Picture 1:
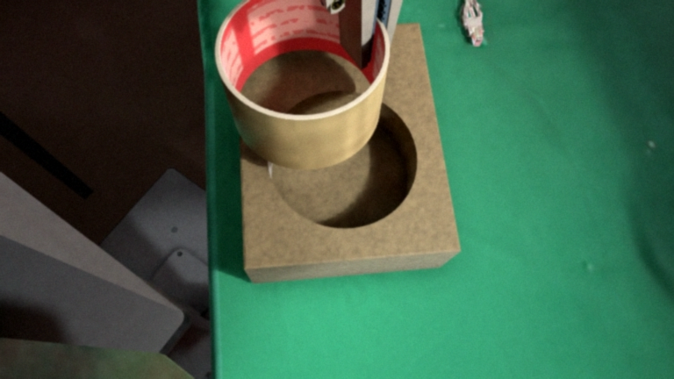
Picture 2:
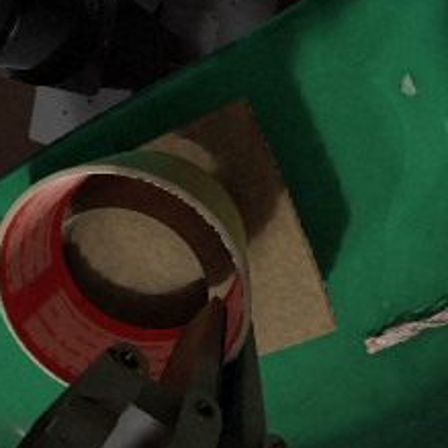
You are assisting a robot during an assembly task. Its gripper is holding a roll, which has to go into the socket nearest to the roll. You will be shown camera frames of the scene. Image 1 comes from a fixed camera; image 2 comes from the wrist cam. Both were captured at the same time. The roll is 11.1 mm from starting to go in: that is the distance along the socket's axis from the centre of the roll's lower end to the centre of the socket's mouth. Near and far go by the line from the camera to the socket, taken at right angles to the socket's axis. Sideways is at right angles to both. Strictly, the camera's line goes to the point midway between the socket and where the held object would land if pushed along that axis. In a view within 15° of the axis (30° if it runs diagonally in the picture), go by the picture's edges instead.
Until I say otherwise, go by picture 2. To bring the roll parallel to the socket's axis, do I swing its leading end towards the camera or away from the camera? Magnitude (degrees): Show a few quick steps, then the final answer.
If it were straight, the roll would be seen about 28° from end-on
It's seen about 23° from end-on
Its tail end leans 28 - 23 = 5° towards the camera, so its leading end points away from the camera
=> Towards, 5°
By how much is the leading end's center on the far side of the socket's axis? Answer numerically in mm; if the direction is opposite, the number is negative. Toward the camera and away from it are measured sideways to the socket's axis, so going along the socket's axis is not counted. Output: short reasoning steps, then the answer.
Picture 2: leading end at (145, 249), socket at (120, 291)
Picture 1: leading end at (306, 104), socket at (343, 156)
Let g be the gap along the axis, d the offset away from picture 2's camera, and s the offset to the right in picture 2
s ≈ -1.8 mm
In picture 2 it looks -20.1 mm out along the axis: 0.59 g + 0.81 d + 0.01 s = -20.1
In picture 1 it looks 24.8 mm out along the axis: 0.41 g - 0.65 d + 0.64 s = 24.8
Solving: g = 11.1 mm, d = -32.9 mm
=> -32.9
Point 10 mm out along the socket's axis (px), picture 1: (344, 148)
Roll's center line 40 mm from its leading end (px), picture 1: (303, 57)
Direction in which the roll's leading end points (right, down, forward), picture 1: [-0.02, 0.41, 0.91]
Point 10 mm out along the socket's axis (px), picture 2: (112, 301)
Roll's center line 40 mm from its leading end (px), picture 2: (117, 291)
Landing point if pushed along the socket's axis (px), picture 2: (153, 239)
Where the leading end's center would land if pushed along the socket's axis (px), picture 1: (306, 114)
